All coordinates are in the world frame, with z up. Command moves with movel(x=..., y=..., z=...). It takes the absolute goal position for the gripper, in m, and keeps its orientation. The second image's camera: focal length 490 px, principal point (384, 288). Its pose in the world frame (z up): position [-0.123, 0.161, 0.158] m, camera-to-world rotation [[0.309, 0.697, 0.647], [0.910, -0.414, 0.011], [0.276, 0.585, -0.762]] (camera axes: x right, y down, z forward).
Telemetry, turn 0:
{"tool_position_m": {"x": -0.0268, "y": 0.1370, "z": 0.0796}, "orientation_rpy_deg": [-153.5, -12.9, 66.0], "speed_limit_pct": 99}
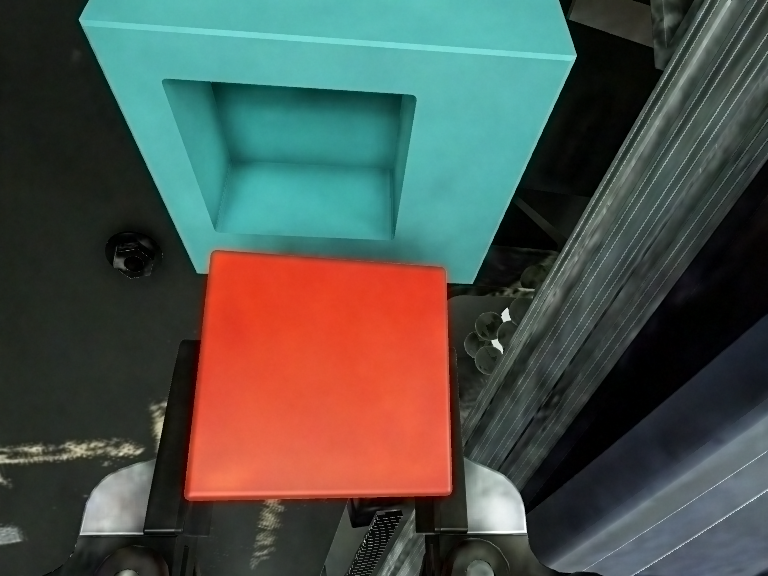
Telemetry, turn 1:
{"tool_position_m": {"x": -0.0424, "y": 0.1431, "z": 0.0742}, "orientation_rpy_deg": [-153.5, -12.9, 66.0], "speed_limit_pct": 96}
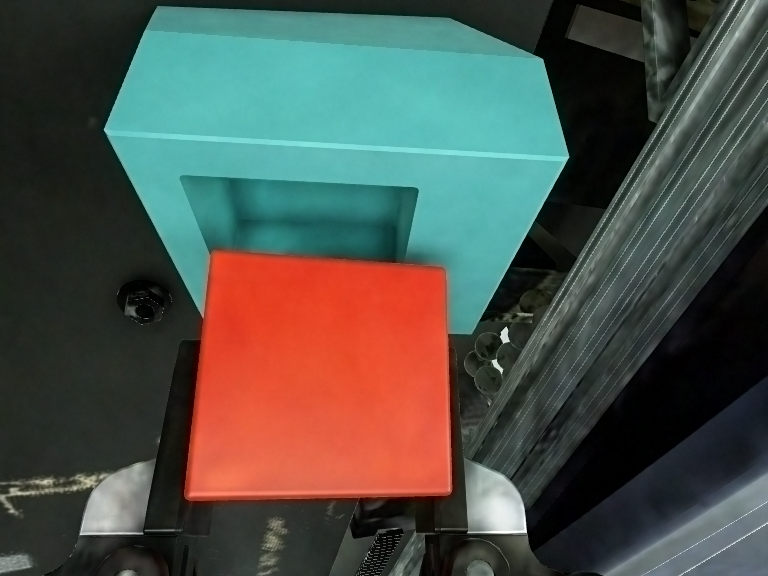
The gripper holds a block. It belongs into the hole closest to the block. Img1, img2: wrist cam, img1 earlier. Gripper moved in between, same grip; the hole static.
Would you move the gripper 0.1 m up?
movel(x=-0.0424, y=0.1431, z=0.1742)

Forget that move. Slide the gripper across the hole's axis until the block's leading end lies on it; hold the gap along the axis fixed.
movel(x=-0.0478, y=0.1403, z=0.0747)
